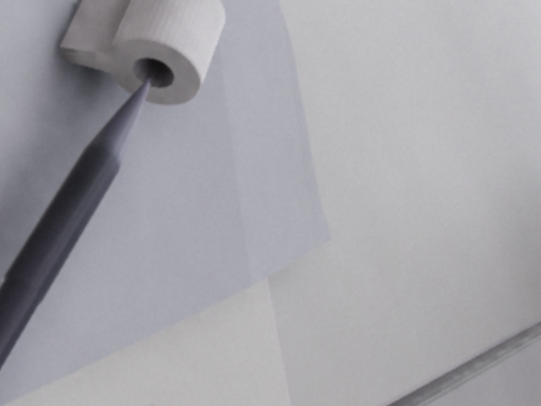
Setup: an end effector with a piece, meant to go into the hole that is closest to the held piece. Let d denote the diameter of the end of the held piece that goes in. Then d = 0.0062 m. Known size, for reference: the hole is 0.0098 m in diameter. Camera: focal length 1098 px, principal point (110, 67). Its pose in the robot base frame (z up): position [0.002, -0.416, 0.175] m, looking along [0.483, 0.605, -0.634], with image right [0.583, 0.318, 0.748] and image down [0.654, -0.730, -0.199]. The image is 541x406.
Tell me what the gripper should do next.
Tilt the piece's back end 7° to the right, pivoting on its leading end. Shift the piece 2 mm nearer to the camera. Then push it straight in.
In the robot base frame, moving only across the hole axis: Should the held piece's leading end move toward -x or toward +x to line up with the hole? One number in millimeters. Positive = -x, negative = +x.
1
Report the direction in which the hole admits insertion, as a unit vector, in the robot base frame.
[0.00, 1.00, 0.00]
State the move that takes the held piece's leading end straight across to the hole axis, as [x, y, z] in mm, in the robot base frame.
[-0.8, 0.0, 1.3]
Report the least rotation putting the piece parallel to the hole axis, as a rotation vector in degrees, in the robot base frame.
[-3, 0, 6]
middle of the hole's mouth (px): (153, 73)
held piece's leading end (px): (149, 79)
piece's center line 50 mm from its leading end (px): (48, 249)
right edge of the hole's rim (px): (173, 81)
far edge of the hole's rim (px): (148, 85)
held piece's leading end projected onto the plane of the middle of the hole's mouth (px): (150, 76)
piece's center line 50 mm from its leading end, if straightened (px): (74, 265)
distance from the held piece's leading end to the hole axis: 2 mm
